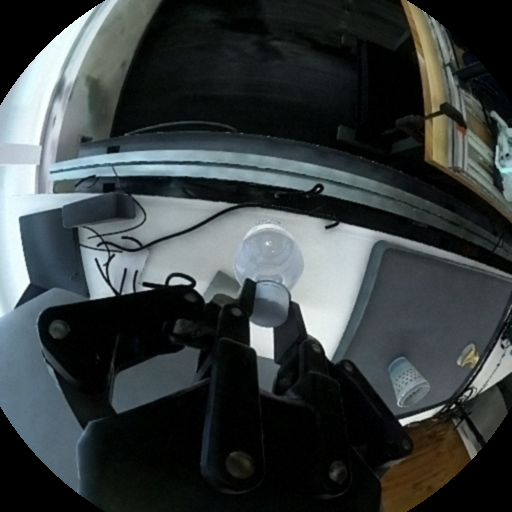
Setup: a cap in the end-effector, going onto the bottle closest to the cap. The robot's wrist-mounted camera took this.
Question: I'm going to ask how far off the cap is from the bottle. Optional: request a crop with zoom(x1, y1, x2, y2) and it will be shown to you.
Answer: zoom(220, 240, 320, 340)
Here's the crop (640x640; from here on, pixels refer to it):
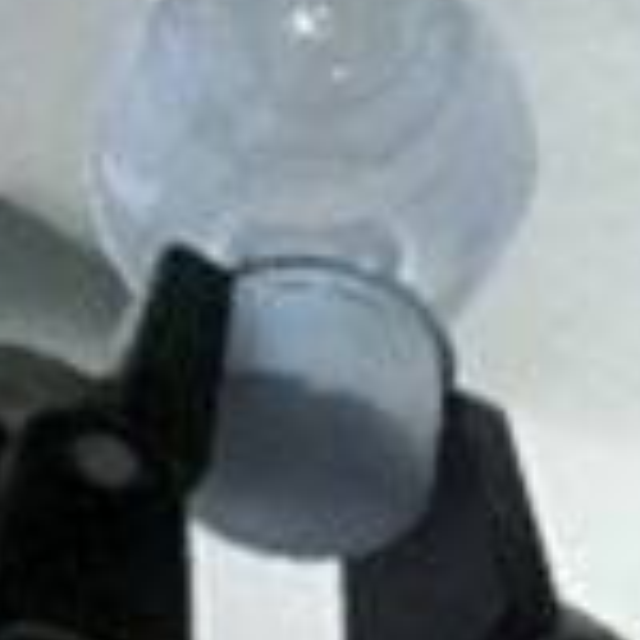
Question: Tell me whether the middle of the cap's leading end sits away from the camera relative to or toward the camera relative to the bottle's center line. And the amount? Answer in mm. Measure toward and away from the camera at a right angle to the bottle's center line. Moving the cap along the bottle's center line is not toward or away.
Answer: 1.6 mm toward
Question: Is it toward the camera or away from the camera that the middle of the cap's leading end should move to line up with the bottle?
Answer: away
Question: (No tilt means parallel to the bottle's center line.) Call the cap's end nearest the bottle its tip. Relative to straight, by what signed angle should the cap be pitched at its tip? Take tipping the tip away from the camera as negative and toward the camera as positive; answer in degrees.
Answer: -16°
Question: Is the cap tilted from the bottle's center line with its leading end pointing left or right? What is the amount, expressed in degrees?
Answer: 9° right
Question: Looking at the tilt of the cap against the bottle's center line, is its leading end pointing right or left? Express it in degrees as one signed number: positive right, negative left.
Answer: 9
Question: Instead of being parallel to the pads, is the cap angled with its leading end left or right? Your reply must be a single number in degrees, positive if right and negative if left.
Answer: 0
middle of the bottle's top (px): [312, 250]
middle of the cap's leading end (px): [316, 355]
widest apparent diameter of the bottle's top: 196 px
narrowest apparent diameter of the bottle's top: 179 px
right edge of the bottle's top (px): [410, 249]
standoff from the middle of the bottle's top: 31.6 mm
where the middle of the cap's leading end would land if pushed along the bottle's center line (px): [315, 238]
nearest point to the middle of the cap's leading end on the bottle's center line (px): [313, 370]
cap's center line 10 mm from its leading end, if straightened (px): [316, 404]
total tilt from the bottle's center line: 18°
